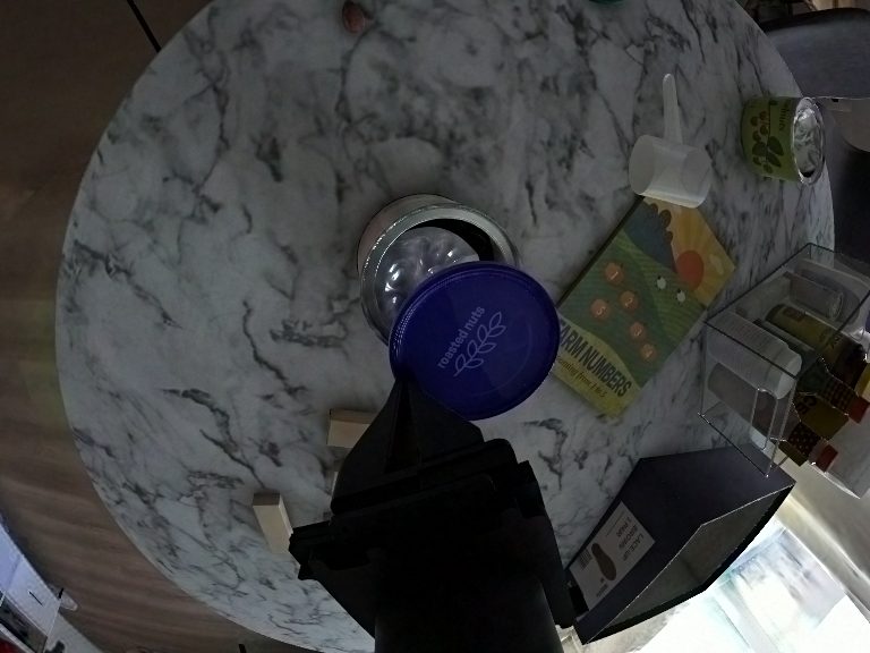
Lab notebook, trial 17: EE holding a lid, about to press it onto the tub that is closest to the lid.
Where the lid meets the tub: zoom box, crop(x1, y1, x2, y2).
crop(260, 120, 630, 490)
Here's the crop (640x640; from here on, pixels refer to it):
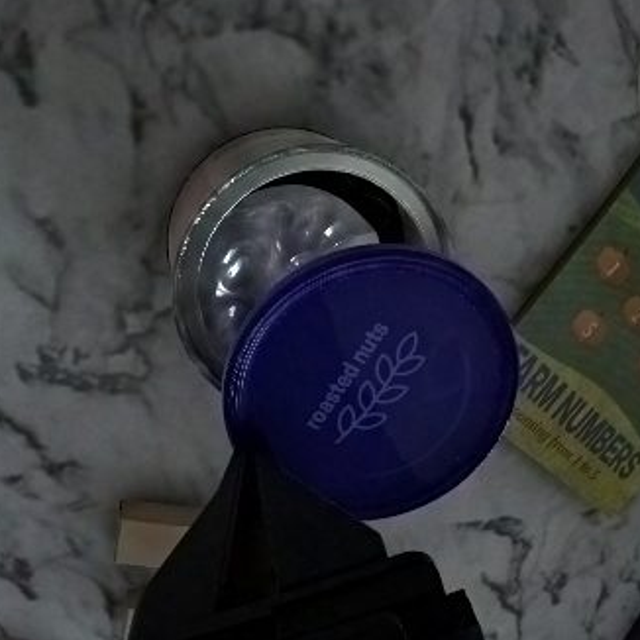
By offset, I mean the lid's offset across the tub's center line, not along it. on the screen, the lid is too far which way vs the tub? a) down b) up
a
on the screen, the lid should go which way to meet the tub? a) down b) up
b
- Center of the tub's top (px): (319, 290)
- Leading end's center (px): (373, 389)
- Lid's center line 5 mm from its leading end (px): (377, 397)
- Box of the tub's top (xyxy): [172, 143, 455, 420]
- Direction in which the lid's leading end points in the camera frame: [-0.13, -0.41, 0.90]
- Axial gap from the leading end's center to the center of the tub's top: 13.9 mm
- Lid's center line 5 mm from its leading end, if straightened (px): (378, 397)
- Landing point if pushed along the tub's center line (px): (359, 369)
